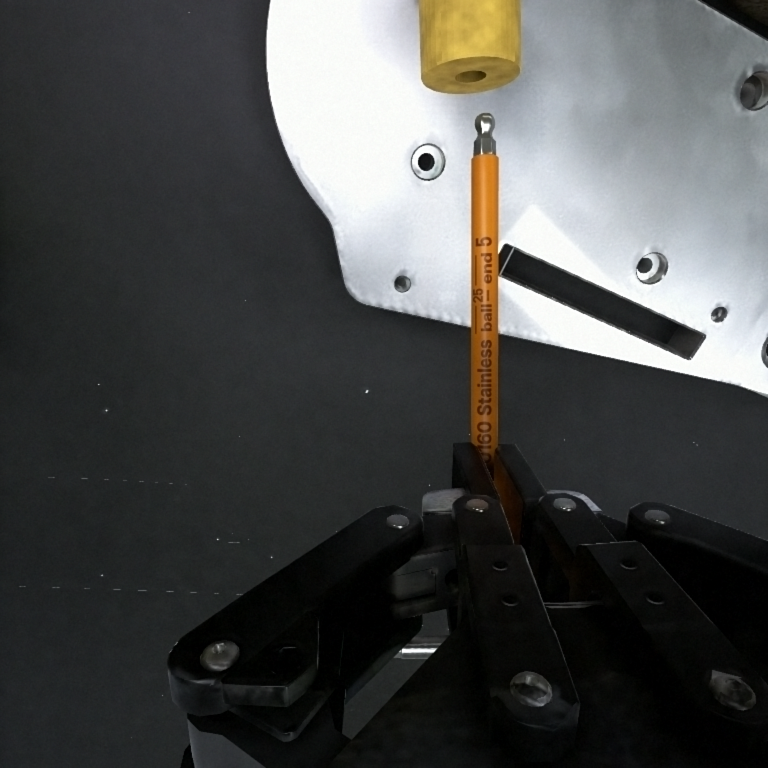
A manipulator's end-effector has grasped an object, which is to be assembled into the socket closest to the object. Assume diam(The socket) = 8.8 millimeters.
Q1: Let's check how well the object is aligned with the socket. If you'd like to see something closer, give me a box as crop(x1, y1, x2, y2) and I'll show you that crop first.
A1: crop(410, 30, 580, 200)
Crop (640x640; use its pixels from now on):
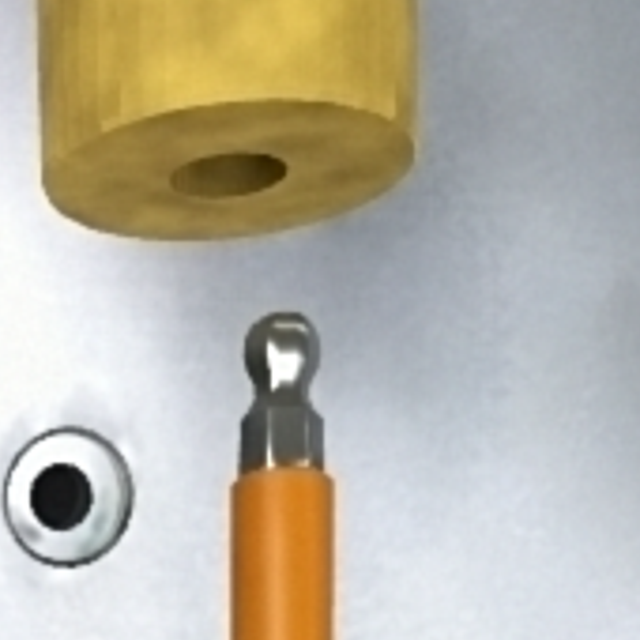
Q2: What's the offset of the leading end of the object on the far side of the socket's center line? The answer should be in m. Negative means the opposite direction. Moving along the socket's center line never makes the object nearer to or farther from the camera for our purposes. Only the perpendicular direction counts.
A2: -0.0001
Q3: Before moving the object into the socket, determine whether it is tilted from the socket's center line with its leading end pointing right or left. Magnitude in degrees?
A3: Right, 1 deg
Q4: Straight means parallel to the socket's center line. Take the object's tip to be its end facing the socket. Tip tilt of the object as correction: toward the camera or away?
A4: As correction, the tip should be tilted 3° toward the camera.
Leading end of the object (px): (282, 320)
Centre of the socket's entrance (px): (228, 176)
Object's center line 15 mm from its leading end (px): (282, 525)
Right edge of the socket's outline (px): (288, 169)
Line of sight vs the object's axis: 70 deg
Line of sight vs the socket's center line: 71 deg
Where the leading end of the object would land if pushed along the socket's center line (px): (279, 170)
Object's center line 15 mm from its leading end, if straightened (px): (285, 528)
